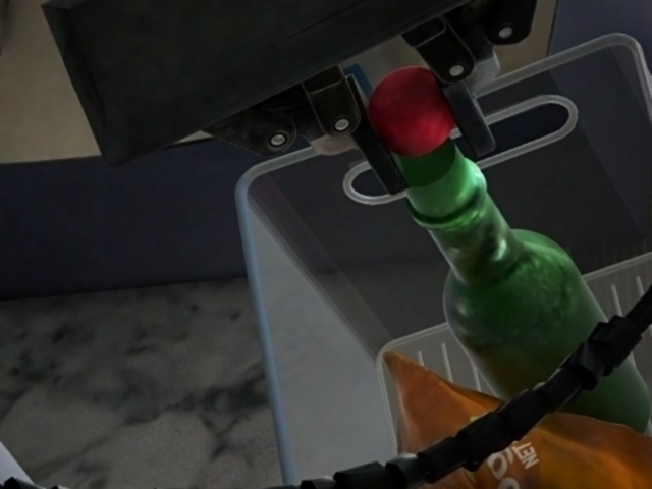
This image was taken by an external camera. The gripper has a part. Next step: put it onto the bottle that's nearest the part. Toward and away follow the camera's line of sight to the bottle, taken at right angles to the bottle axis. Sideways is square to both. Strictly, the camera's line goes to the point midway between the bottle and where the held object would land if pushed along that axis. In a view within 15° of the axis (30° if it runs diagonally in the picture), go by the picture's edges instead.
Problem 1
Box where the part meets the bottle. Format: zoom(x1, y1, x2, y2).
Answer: zoom(340, 70, 510, 240)
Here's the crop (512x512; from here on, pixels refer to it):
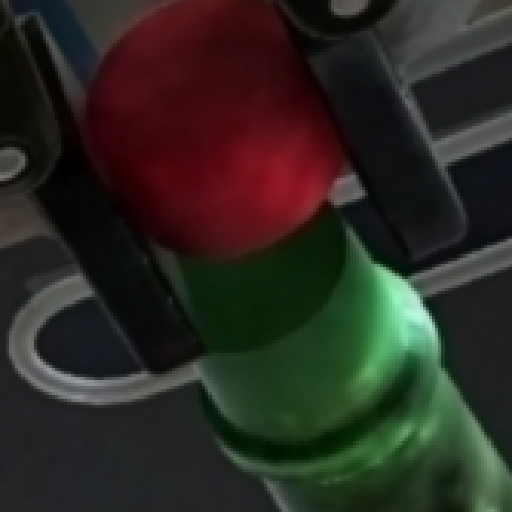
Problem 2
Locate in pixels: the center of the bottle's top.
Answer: [251, 265]
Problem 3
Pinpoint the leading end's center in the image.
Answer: [237, 160]
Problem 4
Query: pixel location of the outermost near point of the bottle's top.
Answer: [294, 333]
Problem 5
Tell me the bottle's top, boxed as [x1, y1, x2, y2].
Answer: [157, 179, 347, 351]
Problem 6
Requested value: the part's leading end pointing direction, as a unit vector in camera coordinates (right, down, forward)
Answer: [0.37, 0.51, 0.77]
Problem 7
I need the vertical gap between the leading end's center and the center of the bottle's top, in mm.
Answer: 17.2 mm
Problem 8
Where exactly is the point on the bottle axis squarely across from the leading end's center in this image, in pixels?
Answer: [192, 173]
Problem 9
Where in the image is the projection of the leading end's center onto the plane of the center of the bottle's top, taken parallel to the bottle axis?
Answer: [295, 252]
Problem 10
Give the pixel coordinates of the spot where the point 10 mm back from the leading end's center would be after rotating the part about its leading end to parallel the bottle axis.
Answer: [203, 105]
